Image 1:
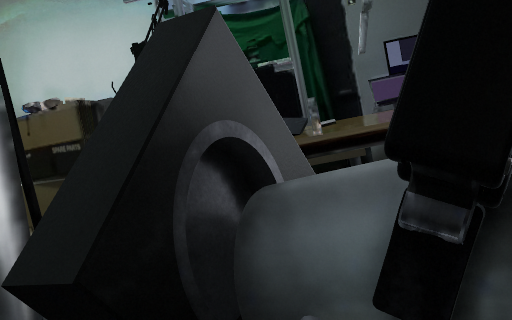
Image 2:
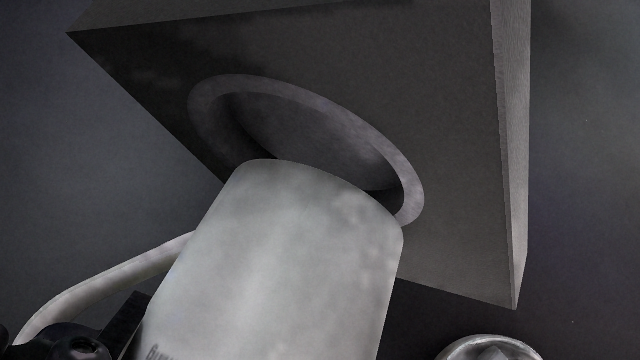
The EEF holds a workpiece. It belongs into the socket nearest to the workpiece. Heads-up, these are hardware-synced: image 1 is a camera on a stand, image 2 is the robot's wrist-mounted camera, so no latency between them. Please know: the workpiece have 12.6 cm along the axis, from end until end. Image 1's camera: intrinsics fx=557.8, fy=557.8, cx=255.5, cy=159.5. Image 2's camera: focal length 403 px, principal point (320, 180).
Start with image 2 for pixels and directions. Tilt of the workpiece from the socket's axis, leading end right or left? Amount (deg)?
Left, 1°
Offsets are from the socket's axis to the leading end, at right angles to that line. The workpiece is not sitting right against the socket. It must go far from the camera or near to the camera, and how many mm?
Near to the camera, by 22 mm.
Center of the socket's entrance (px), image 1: (244, 231)
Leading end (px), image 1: (277, 273)
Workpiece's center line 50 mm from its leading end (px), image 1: (399, 265)
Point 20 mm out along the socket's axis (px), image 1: (290, 228)
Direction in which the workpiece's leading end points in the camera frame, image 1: [-0.87, 0.15, 0.47]
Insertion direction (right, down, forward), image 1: [-0.86, 0.13, 0.49]
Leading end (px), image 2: (318, 209)
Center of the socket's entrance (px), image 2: (302, 167)
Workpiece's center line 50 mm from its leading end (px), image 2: (265, 335)
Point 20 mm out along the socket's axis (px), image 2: (277, 217)
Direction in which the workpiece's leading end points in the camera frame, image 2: [0.36, -0.84, 0.41]
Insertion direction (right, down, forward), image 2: [0.38, -0.83, 0.40]
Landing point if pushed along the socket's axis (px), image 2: (321, 202)
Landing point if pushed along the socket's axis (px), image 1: (270, 273)
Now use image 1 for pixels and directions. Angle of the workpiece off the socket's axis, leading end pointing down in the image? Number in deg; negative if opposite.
1
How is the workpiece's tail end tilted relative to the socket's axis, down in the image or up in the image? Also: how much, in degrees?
Up, 1°
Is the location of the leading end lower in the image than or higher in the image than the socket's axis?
Lower
